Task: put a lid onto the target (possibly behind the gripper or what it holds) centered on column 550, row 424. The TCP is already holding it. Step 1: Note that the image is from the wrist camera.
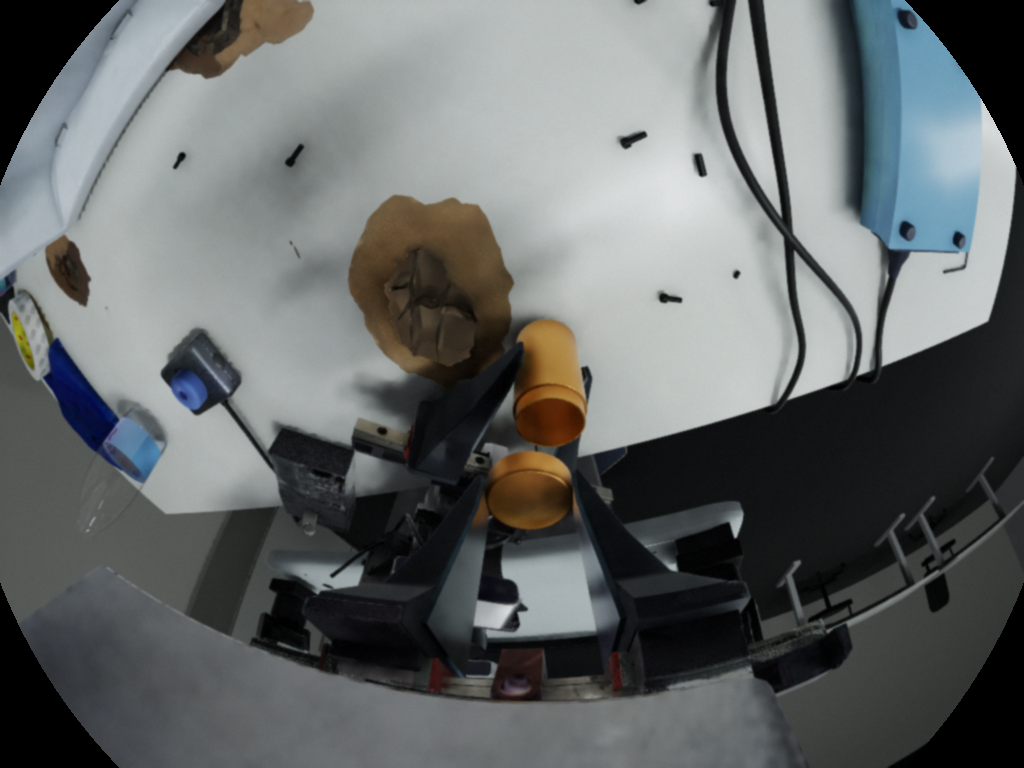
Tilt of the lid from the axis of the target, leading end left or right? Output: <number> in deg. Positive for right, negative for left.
-1

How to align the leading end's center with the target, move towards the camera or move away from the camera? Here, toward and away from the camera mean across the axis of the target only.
towards

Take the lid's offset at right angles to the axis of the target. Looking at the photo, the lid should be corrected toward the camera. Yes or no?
Yes

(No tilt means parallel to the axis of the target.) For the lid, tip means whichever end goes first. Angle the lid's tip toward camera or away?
toward
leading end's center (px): [529, 484]
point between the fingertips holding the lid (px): [529, 481]
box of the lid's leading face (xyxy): [487, 450, 571, 512]
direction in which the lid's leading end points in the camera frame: [0.04, -0.47, 0.88]
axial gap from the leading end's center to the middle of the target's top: 28 mm
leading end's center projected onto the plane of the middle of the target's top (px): [530, 432]
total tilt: 12 degrees
